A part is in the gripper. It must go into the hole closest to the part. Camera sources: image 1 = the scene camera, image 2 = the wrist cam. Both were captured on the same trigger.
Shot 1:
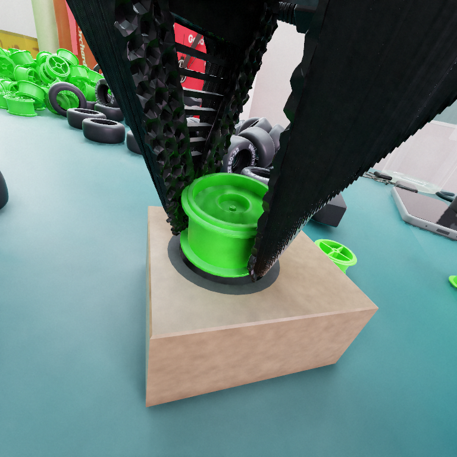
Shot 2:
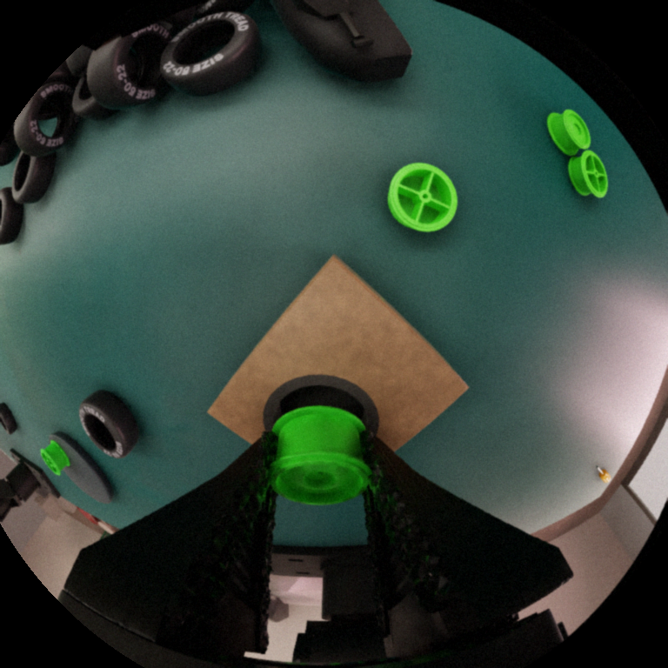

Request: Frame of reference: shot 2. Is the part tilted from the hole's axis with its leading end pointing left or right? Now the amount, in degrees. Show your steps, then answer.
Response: Leading end at (319, 435)
20 mm back along its center line: (319, 481)
If it were straight, that would be at (315, 475)
The difference has a component of 4.5 px right
At about 3.19 px/mm, that's 4.5 / 3.19 = 1.4 mm
Its back end leans asin(1.4 / 20) = 4° that way, so its leading end points left
So: Left, 4°
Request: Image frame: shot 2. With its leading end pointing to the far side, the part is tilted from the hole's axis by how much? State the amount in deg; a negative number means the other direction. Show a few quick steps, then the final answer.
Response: If it were straight, the part would be seen about 41° from end-on
It's seen about 51° from end-on
Its back end leans 51 - 41 = 10° to the far side, so its leading end points to the near side
So: -10
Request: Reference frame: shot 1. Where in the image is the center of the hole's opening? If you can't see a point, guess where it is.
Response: (225, 251)
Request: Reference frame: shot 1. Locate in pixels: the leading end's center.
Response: (225, 243)
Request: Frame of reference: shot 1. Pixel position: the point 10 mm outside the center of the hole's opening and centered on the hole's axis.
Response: (230, 230)
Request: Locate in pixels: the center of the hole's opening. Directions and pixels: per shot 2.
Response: (320, 425)
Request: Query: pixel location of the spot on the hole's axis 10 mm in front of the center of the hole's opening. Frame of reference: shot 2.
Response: (319, 443)
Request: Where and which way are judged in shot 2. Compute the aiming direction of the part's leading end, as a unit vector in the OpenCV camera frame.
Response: [-0.05, -0.49, 0.87]
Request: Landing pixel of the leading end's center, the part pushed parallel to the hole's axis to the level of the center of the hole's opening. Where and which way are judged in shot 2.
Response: (319, 427)
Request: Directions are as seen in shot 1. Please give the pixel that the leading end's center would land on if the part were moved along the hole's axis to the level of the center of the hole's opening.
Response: (223, 252)
